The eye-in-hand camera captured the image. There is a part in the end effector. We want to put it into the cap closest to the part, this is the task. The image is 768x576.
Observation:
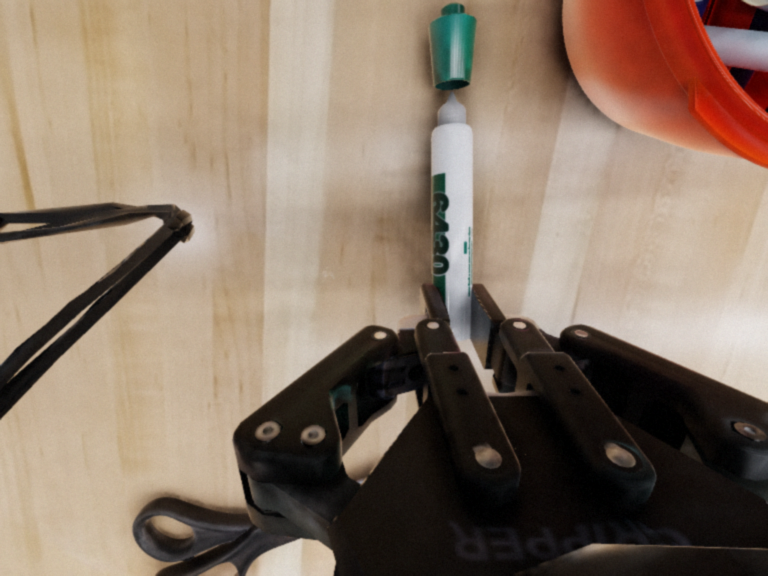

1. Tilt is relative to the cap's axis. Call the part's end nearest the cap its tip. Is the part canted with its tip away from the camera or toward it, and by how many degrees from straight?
Tip away from the camera, 8°
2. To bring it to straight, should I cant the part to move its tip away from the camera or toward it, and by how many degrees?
Tip toward the camera, 8°
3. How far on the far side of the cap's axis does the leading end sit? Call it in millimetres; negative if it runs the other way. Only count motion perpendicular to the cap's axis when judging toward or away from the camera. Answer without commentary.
1.8
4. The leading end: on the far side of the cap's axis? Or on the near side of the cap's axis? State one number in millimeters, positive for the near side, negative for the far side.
-1.8
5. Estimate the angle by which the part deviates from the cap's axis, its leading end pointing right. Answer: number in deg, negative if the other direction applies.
0
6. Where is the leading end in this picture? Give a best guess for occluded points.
(451,92)
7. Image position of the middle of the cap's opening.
(452,85)
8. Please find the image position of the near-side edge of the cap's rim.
(452,80)
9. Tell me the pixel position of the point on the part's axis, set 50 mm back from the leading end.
(451,212)
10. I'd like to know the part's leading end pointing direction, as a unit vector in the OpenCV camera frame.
[-0.02, -0.99, -0.11]
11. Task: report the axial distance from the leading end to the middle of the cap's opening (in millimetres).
2.3 mm
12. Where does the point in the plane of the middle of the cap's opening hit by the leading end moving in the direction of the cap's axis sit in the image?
(451,86)
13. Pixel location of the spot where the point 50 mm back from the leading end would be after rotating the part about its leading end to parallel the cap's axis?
(451,212)
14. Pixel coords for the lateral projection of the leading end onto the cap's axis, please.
(452,91)
